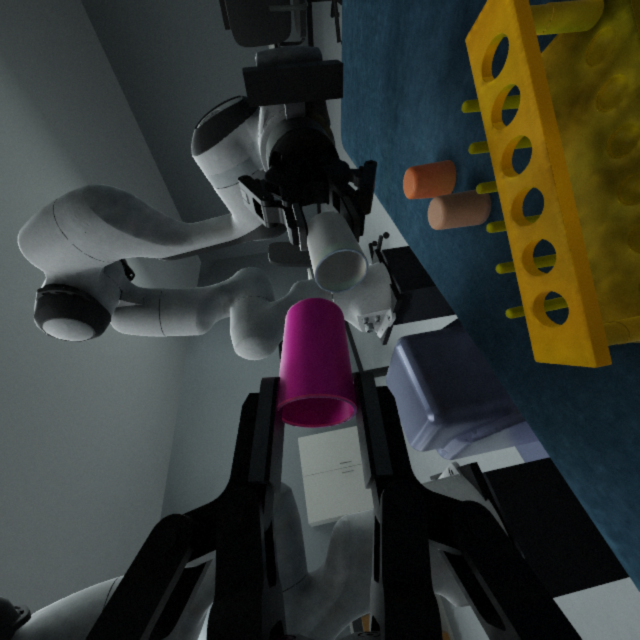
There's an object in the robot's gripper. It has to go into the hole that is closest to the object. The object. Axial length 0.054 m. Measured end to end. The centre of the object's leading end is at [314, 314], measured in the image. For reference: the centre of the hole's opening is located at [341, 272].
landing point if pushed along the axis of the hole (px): [303, 265]
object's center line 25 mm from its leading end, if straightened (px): [324, 353]

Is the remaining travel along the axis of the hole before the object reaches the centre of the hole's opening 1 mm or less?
no
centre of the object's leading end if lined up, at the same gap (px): [359, 318]

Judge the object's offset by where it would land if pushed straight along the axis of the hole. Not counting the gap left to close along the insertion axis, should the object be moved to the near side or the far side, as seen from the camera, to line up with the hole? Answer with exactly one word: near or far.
far

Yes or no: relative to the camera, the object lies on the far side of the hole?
No

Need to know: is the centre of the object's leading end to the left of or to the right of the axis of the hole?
left

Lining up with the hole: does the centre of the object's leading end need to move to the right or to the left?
right
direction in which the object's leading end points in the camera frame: [-0.04, -0.77, 0.64]

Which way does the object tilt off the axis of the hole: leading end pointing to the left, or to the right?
right

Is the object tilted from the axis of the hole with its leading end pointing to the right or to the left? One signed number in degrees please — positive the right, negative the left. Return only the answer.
9
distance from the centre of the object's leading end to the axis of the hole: 26.6 mm
